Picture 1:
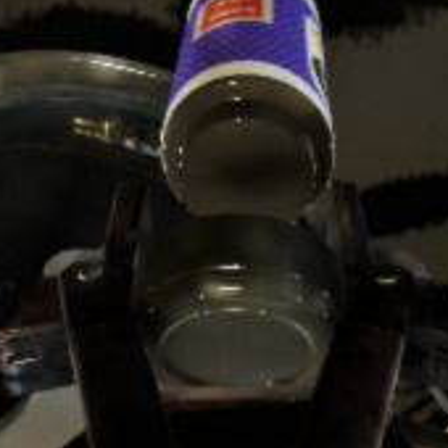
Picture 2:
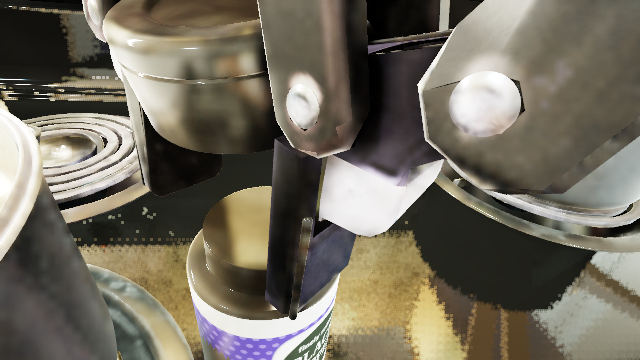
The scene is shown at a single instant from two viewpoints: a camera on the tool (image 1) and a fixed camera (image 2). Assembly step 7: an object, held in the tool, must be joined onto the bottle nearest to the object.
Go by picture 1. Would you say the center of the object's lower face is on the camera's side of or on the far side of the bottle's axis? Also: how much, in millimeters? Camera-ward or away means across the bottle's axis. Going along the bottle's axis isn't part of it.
far side, 2.1 mm
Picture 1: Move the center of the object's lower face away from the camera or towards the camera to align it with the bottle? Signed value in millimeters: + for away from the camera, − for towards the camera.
-2.1
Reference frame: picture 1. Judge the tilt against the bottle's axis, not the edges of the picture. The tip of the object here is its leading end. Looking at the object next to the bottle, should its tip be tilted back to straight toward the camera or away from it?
Its tip should be tilted back away from the camera.
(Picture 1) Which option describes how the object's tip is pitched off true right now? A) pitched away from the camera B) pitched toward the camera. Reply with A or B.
B
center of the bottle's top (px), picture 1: (246, 181)
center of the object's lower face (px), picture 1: (239, 281)
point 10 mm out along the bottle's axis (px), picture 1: (246, 203)
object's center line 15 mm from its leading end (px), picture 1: (237, 341)
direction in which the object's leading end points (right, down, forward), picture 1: [-0.01, -0.83, 0.56]
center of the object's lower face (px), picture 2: (258, 87)
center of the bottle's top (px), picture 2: (267, 220)
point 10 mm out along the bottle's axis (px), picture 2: (267, 191)
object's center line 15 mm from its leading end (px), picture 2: (240, 10)
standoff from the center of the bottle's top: 37.7 mm
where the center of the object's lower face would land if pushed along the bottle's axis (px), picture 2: (259, 222)
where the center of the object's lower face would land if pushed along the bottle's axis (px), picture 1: (244, 188)
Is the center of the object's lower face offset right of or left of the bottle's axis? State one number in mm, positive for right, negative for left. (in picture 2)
-2.0
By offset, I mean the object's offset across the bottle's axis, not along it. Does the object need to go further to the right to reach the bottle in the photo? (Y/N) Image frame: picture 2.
Y
